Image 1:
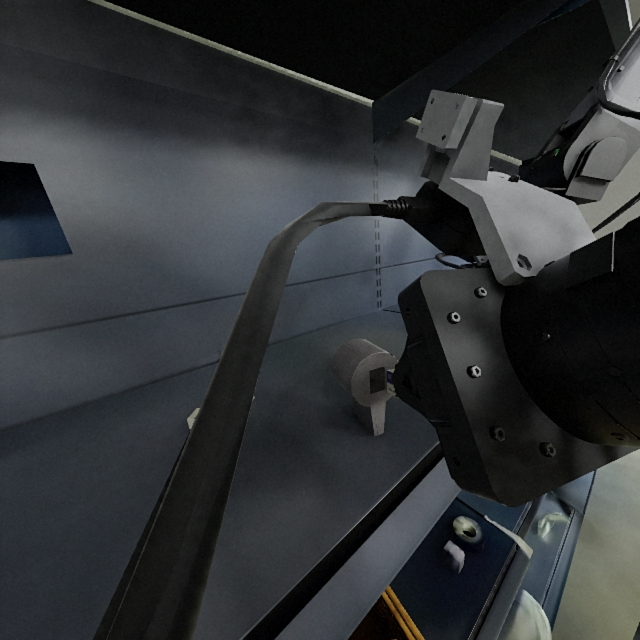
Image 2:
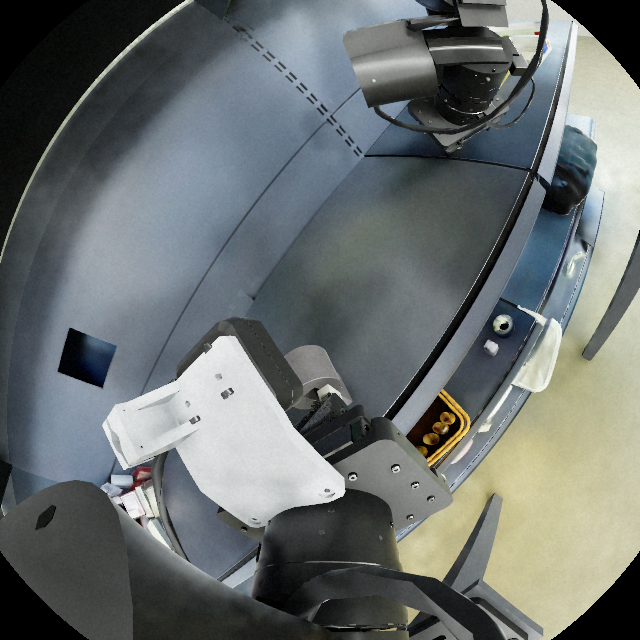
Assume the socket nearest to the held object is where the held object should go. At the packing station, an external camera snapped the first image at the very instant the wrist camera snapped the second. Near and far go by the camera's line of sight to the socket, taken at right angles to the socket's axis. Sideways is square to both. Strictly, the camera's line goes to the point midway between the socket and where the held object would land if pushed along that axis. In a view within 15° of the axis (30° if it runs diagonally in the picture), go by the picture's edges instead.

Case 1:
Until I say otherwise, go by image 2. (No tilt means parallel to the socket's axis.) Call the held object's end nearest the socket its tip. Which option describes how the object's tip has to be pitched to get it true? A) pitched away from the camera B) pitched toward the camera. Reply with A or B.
B
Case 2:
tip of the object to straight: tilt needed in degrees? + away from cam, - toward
-8°
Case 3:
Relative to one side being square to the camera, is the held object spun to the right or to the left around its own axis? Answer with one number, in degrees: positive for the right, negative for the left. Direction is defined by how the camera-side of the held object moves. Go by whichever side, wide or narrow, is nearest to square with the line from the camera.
-25
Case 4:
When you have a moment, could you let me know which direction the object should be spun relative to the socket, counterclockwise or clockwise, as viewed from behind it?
Counterclockwise
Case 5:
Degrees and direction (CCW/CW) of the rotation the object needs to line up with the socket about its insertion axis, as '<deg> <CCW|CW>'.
6 CCW
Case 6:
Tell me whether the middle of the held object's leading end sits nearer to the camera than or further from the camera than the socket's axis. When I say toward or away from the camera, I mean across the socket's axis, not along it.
nearer
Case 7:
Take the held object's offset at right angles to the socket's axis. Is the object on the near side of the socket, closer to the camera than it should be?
Yes
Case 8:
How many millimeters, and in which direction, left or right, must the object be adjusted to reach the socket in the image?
9.6 mm, left
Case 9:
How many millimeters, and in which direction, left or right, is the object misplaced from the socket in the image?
9.6 mm, right
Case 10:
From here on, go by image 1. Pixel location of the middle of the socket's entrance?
[377, 380]
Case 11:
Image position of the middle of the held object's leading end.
[392, 380]
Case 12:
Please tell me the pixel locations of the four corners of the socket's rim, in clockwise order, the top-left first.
[369, 370], [384, 366], [385, 389], [370, 394]
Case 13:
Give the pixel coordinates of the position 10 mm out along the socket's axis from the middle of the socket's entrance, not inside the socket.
[385, 386]
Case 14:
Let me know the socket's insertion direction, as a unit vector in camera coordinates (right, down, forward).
[-0.35, -0.22, 0.91]
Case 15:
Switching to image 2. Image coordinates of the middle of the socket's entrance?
[316, 394]
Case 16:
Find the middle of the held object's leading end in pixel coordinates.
[328, 391]
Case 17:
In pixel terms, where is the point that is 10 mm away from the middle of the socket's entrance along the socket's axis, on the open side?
[320, 404]
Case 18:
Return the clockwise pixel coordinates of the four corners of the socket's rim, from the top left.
[302, 396], [314, 387], [329, 392], [318, 401]
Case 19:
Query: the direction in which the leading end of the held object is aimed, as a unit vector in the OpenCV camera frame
[-0.22, -0.57, 0.79]
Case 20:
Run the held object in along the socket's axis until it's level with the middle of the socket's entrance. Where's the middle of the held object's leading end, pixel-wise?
[326, 387]
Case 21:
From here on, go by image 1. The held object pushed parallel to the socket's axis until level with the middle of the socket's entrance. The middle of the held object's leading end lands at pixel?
[389, 377]
